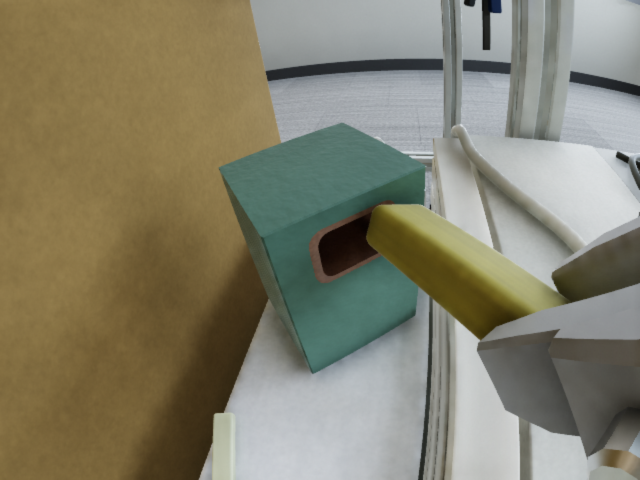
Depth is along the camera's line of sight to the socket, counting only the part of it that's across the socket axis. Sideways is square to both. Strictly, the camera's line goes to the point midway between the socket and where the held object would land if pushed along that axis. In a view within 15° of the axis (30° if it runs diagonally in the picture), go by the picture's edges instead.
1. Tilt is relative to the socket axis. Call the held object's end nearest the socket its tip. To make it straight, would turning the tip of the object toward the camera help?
Yes
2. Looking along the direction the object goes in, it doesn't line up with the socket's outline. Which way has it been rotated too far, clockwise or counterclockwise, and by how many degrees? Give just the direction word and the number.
clockwise 23
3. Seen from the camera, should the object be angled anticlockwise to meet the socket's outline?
Yes
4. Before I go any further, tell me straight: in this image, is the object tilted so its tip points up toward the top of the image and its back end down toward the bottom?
No
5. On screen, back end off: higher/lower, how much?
Higher, 3°
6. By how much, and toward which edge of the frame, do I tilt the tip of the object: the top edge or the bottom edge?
3° toward the top edge
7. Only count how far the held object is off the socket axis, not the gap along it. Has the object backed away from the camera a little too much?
Yes
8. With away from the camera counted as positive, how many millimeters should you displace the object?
-2.8 mm
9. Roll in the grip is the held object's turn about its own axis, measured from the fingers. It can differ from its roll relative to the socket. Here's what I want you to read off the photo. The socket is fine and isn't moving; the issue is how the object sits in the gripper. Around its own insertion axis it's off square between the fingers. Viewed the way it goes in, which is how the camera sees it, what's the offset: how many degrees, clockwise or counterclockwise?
21 degrees clockwise
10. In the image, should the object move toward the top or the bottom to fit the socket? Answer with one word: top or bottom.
bottom
